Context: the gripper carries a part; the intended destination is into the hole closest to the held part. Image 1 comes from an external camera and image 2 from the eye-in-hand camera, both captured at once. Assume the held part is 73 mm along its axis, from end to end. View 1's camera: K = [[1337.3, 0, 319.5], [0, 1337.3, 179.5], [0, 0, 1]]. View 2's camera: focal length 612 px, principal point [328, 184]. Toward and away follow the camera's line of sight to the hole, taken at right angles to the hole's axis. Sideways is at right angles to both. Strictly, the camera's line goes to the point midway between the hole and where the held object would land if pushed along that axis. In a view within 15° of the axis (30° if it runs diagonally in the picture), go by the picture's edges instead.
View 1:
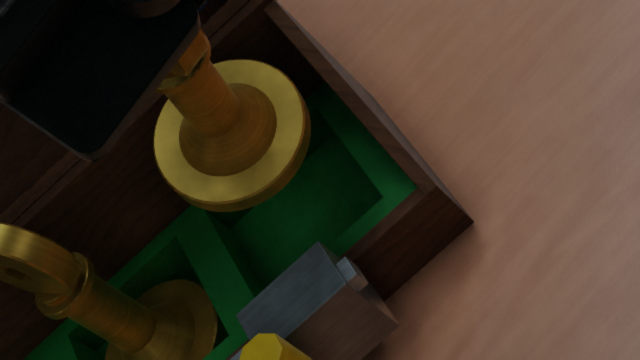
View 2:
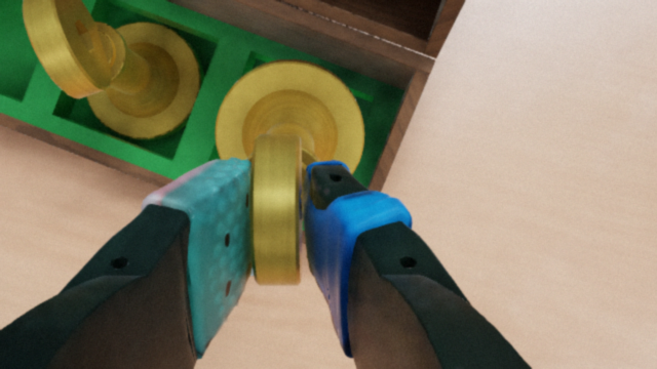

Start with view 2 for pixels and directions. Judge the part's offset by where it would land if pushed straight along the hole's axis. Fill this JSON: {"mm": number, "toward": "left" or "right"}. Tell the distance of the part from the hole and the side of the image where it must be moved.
{"mm": 4, "toward": "left"}
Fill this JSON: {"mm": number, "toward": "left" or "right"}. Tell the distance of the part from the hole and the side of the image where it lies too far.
{"mm": 4, "toward": "right"}
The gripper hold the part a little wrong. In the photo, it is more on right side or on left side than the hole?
Right side
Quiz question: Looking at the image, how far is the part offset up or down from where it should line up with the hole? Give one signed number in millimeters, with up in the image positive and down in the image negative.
-2 mm
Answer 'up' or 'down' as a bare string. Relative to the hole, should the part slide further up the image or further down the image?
up
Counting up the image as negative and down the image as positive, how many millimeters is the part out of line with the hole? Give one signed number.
+2 mm
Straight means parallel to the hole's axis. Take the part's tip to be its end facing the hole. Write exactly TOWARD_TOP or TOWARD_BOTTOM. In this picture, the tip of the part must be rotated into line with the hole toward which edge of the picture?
TOWARD_BOTTOM
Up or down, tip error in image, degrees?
Up 20°
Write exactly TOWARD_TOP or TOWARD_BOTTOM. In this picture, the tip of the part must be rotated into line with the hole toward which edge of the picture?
TOWARD_BOTTOM
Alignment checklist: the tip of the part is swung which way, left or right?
left
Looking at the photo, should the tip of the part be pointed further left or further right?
It should be pointed further right.
